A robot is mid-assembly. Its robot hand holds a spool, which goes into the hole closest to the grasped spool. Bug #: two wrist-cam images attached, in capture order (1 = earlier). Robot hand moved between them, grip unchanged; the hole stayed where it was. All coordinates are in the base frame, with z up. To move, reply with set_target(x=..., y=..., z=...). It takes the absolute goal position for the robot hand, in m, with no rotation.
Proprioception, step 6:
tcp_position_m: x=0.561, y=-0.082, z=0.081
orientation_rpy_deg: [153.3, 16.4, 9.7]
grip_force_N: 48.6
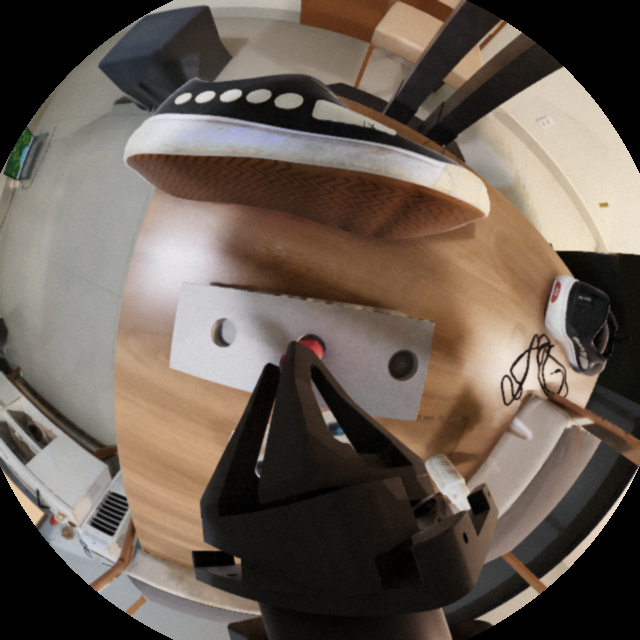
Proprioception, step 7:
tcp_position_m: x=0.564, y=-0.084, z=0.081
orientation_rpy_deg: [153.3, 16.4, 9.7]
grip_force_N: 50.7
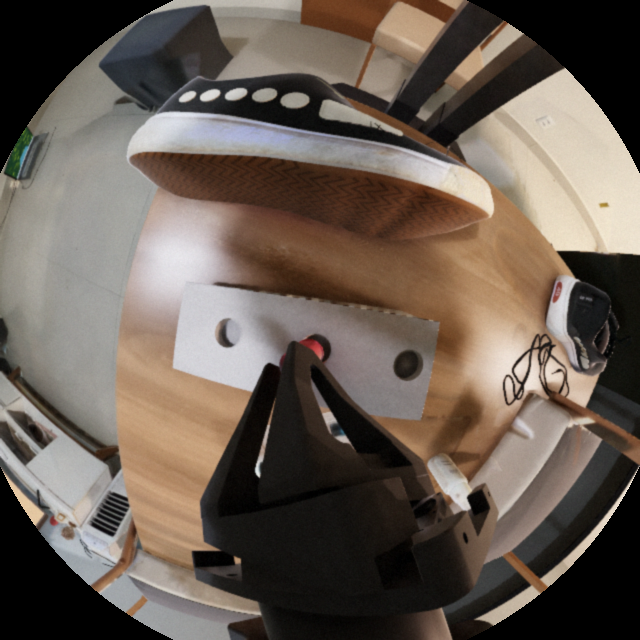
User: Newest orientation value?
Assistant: [153.3, 16.4, 9.7]
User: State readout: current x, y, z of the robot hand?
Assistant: x=0.564, y=-0.084, z=0.081
